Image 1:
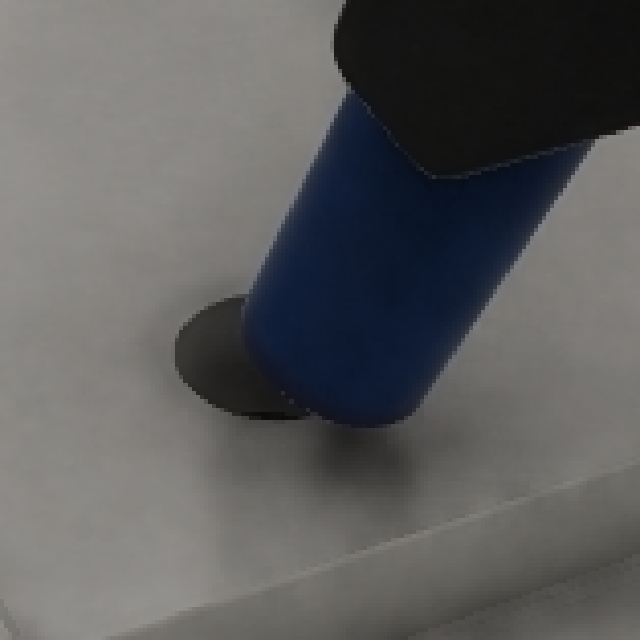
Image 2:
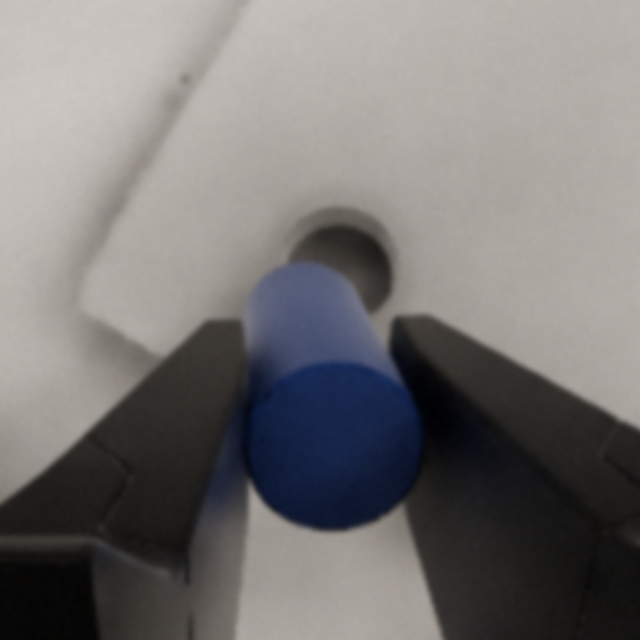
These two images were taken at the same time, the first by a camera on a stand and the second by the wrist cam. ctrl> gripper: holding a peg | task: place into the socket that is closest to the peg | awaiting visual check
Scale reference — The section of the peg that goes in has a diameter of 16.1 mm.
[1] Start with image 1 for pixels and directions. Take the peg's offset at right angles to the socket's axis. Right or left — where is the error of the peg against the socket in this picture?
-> Right
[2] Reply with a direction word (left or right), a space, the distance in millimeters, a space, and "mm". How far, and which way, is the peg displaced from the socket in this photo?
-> right 4.9 mm
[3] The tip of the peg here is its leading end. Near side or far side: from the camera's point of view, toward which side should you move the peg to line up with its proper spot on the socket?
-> Far side
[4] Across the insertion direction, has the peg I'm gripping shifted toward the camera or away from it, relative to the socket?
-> It has shifted toward the camera.
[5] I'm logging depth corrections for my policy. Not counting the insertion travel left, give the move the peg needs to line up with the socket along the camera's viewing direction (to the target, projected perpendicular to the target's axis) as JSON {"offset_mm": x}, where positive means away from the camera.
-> {"offset_mm": 8.5}
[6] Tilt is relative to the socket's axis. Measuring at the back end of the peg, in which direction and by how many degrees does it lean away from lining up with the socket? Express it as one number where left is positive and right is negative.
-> -19°
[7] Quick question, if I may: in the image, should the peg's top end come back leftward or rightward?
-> It should come back 19° leftward.
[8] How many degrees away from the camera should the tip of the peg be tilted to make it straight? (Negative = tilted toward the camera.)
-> -6°
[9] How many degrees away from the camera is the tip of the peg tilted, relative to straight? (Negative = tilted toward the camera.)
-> 6°
